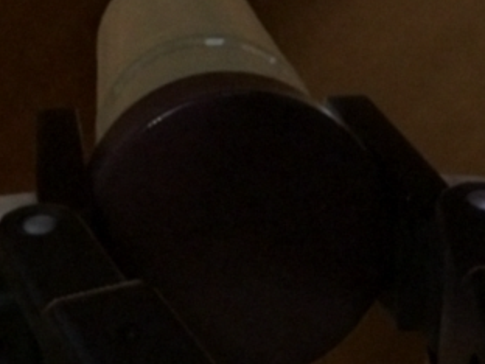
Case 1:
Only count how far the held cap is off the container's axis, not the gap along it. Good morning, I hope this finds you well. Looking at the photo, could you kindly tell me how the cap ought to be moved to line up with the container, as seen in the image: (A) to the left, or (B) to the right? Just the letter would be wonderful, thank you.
B
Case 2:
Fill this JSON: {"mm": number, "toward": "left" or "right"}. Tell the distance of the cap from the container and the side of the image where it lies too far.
{"mm": 0.7, "toward": "left"}
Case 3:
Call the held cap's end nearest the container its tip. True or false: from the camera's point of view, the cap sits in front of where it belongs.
True
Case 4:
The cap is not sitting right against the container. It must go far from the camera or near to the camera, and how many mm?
Far from the camera, by 1.8 mm.
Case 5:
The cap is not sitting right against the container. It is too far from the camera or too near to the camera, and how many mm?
Too near to the camera, by 1.8 mm.
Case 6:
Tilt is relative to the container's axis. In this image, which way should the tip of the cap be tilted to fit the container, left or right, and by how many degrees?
Right, 5 degrees
